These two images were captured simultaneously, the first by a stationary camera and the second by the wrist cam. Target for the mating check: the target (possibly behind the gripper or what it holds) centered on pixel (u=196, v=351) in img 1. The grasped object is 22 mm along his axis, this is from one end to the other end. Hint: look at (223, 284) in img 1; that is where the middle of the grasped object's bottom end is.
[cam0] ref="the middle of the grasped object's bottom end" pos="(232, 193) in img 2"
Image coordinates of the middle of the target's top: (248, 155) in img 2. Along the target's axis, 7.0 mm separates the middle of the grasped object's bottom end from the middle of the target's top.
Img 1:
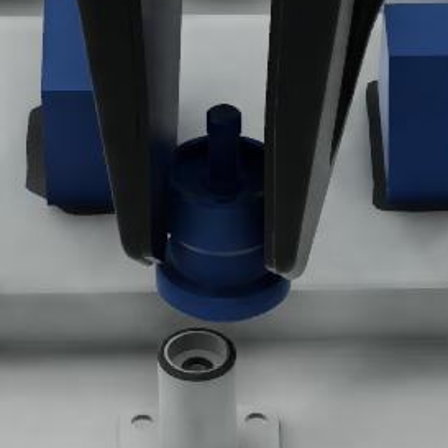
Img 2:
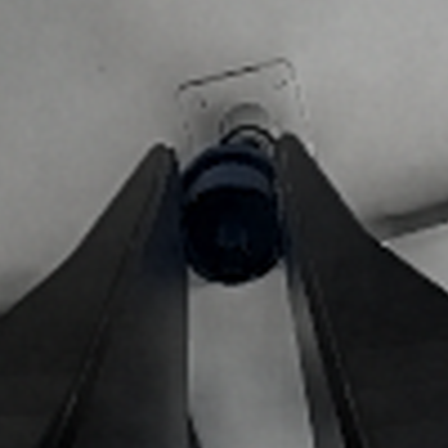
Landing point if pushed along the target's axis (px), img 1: (224, 334)
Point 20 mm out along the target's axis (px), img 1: (192, 205)
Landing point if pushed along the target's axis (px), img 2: (232, 179)
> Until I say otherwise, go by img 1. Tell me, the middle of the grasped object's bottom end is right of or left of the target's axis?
Right
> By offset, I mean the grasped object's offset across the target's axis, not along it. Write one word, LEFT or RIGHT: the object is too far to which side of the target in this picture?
RIGHT
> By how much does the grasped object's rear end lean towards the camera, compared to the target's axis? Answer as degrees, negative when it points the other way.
-3
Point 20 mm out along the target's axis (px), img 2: (250, 197)
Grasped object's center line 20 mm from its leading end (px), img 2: (231, 253)
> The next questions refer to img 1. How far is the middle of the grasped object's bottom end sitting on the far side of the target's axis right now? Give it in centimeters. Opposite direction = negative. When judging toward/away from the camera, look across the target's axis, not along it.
0.3
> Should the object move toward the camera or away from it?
toward
